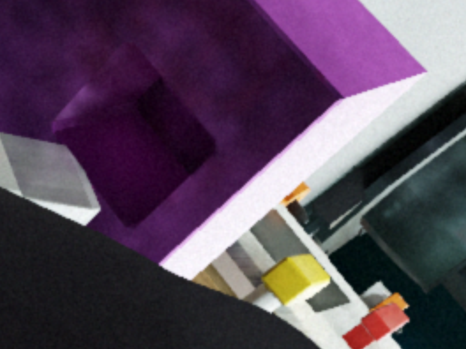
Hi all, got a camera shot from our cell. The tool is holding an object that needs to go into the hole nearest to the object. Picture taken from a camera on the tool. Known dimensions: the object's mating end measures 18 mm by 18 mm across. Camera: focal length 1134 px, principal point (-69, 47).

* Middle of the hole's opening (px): (129, 135)
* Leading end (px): (79, 204)
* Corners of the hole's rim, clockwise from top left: (128, 36), (220, 146), (130, 233), (47, 126)
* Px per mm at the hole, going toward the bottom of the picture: 7.1
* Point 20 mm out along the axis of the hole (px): (45, 159)
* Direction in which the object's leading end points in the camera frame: [0.82, 0.20, 0.53]
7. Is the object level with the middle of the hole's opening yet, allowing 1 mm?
No
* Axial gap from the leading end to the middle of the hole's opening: 20.3 mm
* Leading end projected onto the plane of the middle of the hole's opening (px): (162, 175)
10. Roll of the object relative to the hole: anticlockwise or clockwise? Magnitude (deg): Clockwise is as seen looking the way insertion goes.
0°
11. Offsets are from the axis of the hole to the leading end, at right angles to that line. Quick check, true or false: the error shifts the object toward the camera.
True
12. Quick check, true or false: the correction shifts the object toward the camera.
False
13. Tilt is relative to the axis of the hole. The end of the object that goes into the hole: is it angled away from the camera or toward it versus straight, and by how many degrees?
Toward the camera, 9°
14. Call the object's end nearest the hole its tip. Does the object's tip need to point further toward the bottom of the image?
No
